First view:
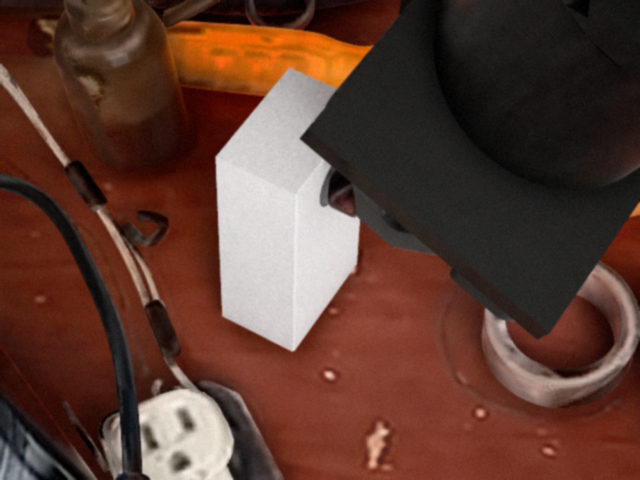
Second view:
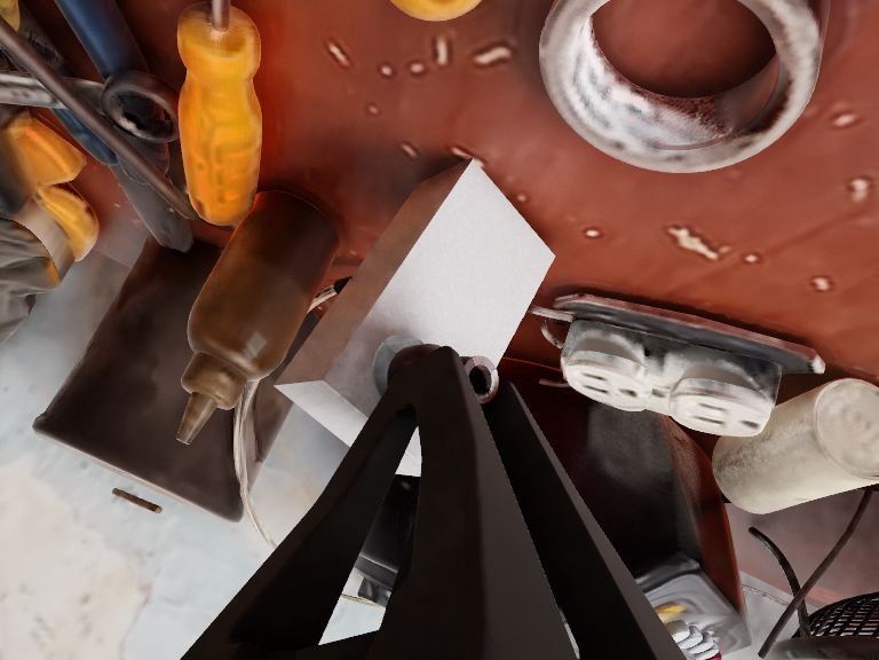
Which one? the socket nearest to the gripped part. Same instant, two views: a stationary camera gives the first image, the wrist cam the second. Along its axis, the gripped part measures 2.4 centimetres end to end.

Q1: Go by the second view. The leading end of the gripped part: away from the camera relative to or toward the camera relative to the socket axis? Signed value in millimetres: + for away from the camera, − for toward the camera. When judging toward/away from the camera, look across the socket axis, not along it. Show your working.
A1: The second view: leading end at (412, 379), socket at (406, 373)
The first view: leading end at (340, 179), socket at (336, 176)
Let g be the gap along the axis, d the offset away from the second view's camera, and s the offset downward in the second view
s ≈ 1.7 mm
In the second view it looks 1.2 mm out along the axis: 0.57 g + 0.83 d - 0.01 s = 1.2
In the first view it looks 1.2 mm out along the axis: 0.95 g + 0.03 d - 0.3 s = 1.2
Solving: g = 1.8 mm, d = 0.2 mm
=> 0.2
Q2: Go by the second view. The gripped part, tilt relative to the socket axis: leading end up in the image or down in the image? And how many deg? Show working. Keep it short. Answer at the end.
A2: Leading end at (412, 379)
20 mm back along its center line: (468, 381)
If it were straight, that would be at (467, 374)
The difference has a component of 6.8 px down in the image
At about 4.81 px/mm, that's 6.8 / 4.81 = 1.4 mm
Its tail end leans asin(1.4 / 20) = 4° that way, so its leading end points up in the image
=> Up, 4°
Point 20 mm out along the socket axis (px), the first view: (400, 205)
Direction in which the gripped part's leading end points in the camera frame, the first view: [-0.83, -0.42, 0.36]
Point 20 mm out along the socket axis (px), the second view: (460, 367)
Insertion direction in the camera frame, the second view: [-0.60, 0.11, 0.79]
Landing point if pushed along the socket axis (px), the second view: (408, 380)
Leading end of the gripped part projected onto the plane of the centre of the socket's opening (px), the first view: (334, 177)
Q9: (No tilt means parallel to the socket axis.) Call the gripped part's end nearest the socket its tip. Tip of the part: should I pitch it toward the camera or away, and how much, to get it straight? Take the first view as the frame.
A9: Toward, 4°
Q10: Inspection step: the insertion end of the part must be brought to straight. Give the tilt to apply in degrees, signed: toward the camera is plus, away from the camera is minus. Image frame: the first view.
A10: 4°
